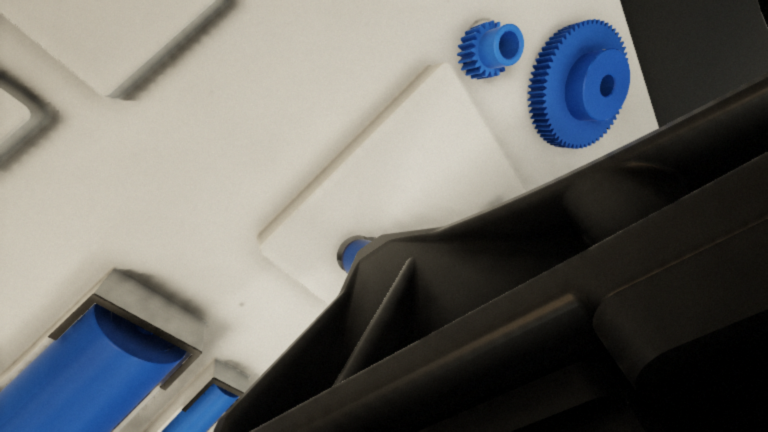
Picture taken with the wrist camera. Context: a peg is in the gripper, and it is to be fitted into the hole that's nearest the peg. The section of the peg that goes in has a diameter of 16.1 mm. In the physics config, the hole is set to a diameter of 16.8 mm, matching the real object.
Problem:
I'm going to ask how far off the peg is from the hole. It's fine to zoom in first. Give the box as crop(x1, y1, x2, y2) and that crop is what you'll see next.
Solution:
crop(310, 210, 410, 310)
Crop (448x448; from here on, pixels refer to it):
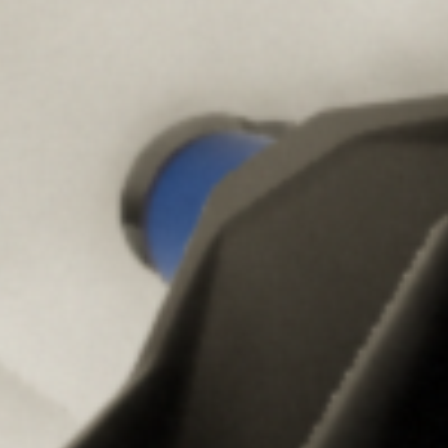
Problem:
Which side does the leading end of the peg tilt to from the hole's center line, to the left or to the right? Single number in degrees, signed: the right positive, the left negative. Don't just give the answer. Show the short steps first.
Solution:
Leading end at (221, 216)
10 mm back along its center line: (268, 232)
If it were straight, that would be at (258, 259)
The difference has a component of 11.2 px to the right
At about 11.02 px/mm, that's 11.2 / 11.02 = 1.0 mm
Its rear end leans asin(1.0 / 10) = 6° that way, so its leading end points to the left
=> -6
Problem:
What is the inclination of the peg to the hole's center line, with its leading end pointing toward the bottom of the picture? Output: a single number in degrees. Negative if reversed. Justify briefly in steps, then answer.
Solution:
Leading end at (221, 216)
10 mm back along its center line: (268, 232)
If it were straight, that would be at (258, 259)
The difference has a component of 23.6 px toward the top of the picture
At about 10.66 px/mm, that's 23.6 / 10.66 = 2.2 mm
Its rear end leans asin(2.2 / 10) = 13° that way, so its leading end points toward the bottom of the picture
=> 13
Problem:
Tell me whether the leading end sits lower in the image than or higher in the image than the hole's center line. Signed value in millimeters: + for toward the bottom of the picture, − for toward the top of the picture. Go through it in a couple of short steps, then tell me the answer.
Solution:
Leading end at (221, 216), hole at (208, 200)
Gap along the axis ≈ 3.2 mm
Pushed straight in, it lands at (209, 203)
Its miss has a component of 4.2 px toward the bottom of the picture
Scale that way ≈ 9.87 px/mm
Offset = 4.2 / 9.87 = 0.4 mm
=> 0.4
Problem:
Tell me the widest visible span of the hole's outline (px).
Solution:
181
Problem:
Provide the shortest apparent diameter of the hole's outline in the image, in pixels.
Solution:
157
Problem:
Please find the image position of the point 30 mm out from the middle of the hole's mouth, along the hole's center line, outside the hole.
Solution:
(333, 340)
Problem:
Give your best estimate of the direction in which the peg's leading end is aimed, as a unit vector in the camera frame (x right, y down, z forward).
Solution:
[-0.47, -0.02, 0.88]
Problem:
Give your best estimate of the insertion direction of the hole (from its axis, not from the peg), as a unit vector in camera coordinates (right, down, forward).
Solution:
[-0.39, -0.26, 0.88]
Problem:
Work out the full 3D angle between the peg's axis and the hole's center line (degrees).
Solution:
14
